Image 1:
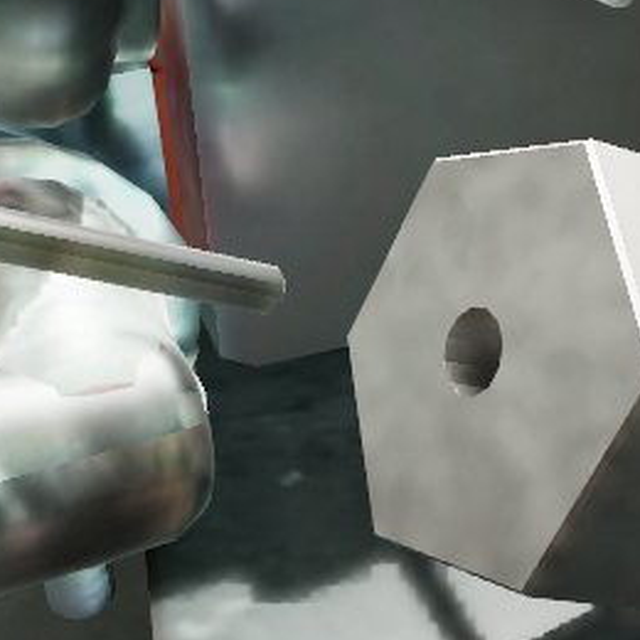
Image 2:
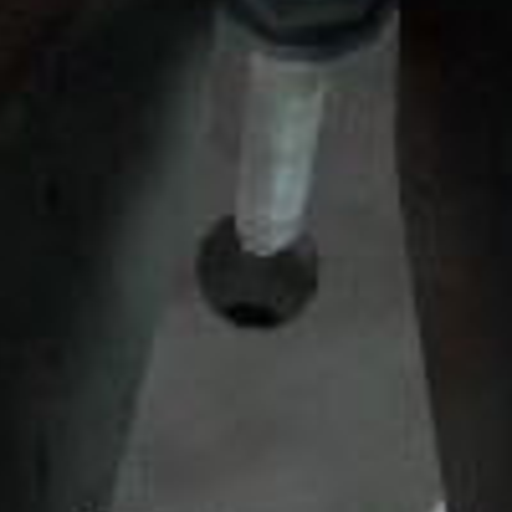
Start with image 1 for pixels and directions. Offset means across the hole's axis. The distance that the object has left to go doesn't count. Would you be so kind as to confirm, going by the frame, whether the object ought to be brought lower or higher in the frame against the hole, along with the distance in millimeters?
Lower, 2 mm
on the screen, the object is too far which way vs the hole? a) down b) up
b
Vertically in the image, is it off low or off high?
High
